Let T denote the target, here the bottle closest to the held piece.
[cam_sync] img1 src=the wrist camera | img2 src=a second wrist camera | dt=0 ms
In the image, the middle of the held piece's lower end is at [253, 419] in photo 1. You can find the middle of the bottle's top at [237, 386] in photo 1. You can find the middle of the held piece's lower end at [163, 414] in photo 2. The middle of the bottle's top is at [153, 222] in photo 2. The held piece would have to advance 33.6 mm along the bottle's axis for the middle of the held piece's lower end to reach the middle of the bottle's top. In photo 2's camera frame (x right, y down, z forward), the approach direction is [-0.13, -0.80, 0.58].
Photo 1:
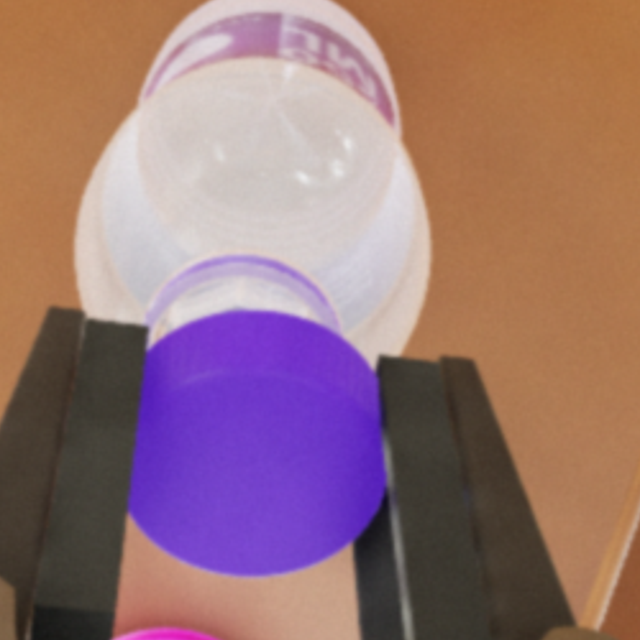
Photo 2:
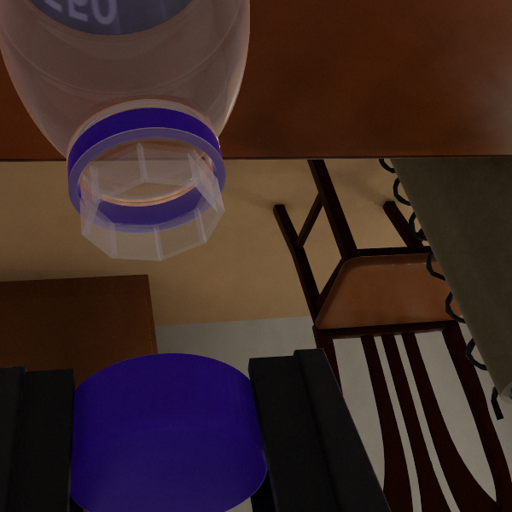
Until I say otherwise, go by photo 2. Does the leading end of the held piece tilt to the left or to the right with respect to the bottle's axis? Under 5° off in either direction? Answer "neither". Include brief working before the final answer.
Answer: Leading end at [163, 414]
10 mm back along its center line: [167, 470]
If it were straight, that would be at [170, 476]
The difference has a component of 2.5 px to the left
At about 6.37 px/mm, that's 2.5 / 6.37 = 0.4 mm
Its tail end leans asin(0.4 / 10) = 2° that way, so its leading end points to the right
Answer: neither

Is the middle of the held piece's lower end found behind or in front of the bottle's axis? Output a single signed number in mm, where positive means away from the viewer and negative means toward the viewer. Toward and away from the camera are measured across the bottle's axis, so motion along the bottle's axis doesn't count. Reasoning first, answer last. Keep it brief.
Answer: Photo 2: leading end at [163, 414], bottle at [153, 222]
Photo 1: leading end at [253, 419], bottle at [237, 386]
Let g be the gap along the axis, d the offset away from photo 2's camera, and s the offset to the right in photo 2
s ≈ -2.8 mm
In photo 2 it looks 32.2 mm out along the axis: 0.81 g + 0.59 d + 0.01 s = 32.2
In photo 1 it looks 3.8 mm out along the axis: 0.35 g - 0.93 d + 0.04 s = 3.8
Solving: g = 33.6 mm, d = 8.5 mm
Answer: +8.5

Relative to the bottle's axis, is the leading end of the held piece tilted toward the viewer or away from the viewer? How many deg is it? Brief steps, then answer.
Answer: If it were straight, the held piece would be seen about 72° from end-on
It's seen about 57° from end-on
Its tail end leans 72 - 57 = 15° toward the viewer, so its leading end points away from the viewer
Answer: 15° away
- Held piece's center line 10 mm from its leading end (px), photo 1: [252, 470]
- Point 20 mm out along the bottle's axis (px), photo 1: [230, 439]
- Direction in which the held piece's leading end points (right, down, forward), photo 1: [-0.03, -0.54, 0.84]
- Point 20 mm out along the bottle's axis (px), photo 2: [166, 316]
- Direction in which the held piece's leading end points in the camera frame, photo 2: [-0.08, -0.63, 0.77]
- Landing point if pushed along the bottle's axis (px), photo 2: [142, 249]
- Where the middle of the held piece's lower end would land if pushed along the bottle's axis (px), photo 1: [261, 332]

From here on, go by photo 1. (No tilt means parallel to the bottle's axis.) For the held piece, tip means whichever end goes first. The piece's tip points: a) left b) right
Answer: a

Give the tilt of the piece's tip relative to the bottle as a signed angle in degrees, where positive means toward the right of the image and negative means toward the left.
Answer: -3°
